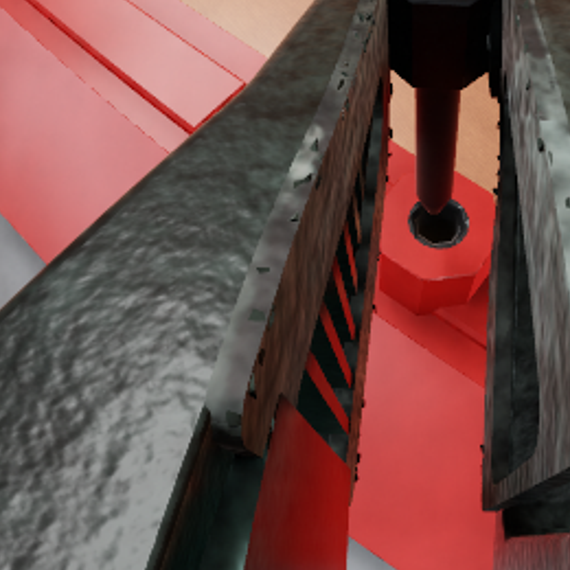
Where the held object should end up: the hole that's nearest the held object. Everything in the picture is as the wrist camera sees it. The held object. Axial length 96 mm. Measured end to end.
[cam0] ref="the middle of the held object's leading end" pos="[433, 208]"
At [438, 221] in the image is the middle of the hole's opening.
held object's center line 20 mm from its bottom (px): [436, 139]
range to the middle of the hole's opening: 12.7 cm
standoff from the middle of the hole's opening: 8.0 mm
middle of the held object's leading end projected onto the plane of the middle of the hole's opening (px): [429, 230]
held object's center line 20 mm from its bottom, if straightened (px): [445, 139]
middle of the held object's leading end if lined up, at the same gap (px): [442, 199]
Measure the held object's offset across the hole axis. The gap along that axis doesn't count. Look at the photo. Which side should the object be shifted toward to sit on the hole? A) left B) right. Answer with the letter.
B
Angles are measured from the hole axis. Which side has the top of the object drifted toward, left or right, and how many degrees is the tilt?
Left, 3.7°
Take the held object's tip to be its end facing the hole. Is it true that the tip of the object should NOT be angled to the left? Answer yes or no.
no
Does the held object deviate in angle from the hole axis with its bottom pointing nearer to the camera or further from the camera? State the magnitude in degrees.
0.9° further
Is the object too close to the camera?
Yes.
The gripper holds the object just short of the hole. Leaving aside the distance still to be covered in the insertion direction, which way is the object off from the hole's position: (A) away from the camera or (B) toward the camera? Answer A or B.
B
